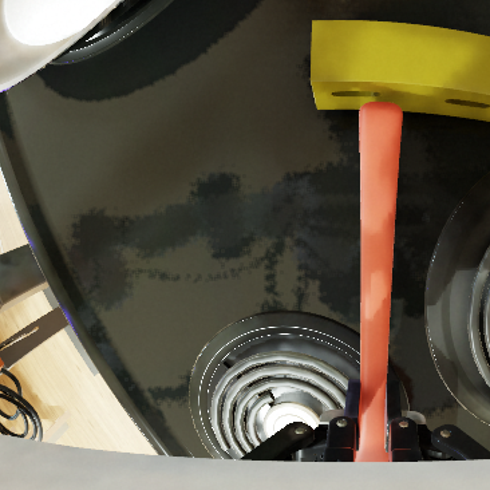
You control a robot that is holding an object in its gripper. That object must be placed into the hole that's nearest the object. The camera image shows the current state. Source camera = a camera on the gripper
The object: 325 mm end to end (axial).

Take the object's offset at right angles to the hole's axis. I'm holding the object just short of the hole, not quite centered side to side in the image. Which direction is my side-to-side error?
Rightward.
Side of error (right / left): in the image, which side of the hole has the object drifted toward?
Right
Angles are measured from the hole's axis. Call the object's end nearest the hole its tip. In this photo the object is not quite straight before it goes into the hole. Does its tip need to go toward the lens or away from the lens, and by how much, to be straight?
Toward the lens, 3°
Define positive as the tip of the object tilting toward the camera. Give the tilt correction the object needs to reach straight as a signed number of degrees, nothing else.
3
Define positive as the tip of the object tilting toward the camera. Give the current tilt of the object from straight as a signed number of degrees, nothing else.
-3
